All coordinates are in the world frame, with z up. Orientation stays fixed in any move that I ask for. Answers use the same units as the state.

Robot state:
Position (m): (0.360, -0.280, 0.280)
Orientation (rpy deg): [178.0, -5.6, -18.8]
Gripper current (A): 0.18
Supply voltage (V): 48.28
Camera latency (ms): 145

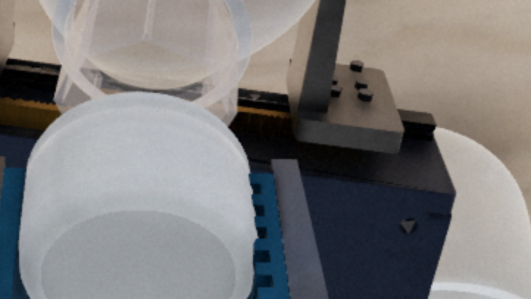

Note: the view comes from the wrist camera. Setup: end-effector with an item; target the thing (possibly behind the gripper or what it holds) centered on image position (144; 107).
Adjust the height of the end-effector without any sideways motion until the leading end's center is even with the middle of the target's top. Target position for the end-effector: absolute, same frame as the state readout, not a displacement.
(0.360, -0.280, 0.273)
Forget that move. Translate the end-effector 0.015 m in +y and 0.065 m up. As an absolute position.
(0.360, -0.265, 0.345)
